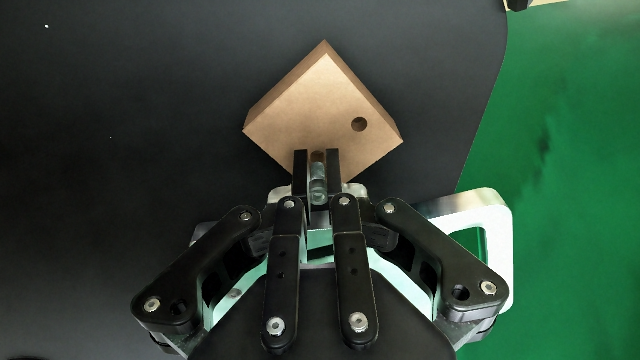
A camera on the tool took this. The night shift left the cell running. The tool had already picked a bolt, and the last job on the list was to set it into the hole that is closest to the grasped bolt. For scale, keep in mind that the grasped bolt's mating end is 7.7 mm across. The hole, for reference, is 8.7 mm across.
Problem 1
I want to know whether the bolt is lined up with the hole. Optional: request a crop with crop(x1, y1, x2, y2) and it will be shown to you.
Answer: crop(270, 120, 370, 220)
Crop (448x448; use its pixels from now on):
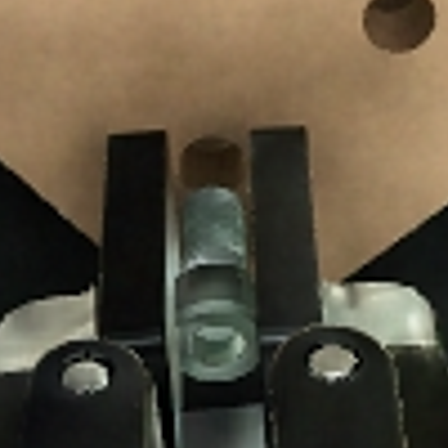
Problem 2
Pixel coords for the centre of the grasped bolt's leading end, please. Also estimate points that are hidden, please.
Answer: [212, 211]
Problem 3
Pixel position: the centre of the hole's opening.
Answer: [212, 166]
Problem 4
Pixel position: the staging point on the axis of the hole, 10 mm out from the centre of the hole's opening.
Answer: [213, 209]
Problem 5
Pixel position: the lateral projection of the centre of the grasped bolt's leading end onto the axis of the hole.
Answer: [212, 177]
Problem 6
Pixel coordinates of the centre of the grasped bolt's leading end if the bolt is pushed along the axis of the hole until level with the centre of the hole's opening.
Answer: [212, 200]
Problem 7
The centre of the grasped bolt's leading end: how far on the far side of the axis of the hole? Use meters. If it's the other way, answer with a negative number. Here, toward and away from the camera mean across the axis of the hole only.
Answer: 0.0049
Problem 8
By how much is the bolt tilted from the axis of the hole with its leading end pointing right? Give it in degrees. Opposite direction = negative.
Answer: 0
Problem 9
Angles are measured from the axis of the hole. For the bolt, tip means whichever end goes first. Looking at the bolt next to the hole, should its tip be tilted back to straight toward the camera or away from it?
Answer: Its tip should be tilted back away from the camera.
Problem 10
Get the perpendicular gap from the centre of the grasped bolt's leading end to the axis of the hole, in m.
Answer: 0.0049
